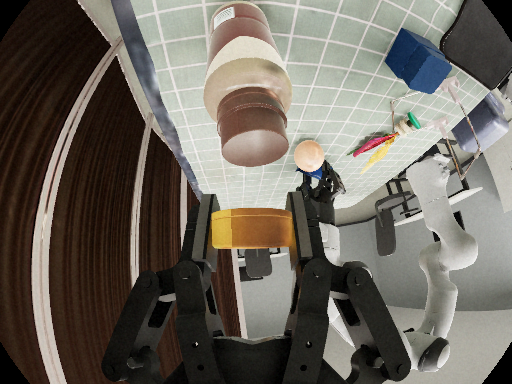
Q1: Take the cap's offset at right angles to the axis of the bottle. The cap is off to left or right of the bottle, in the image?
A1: Left
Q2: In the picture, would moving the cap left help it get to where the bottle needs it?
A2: No
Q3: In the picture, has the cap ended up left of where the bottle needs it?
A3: Yes
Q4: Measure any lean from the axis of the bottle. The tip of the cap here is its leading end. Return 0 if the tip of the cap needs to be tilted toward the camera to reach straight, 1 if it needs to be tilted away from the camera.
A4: 1
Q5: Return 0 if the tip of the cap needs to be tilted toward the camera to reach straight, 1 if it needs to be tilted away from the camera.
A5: 1
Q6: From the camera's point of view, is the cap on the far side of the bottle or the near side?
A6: The far side
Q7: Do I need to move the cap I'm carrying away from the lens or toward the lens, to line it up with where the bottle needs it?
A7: I need to move it toward the lens.
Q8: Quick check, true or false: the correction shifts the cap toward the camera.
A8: True
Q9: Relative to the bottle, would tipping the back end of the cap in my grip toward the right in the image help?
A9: Yes
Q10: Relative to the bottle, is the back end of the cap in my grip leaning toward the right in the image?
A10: No
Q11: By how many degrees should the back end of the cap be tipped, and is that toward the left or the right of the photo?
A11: 6°, toward the right.
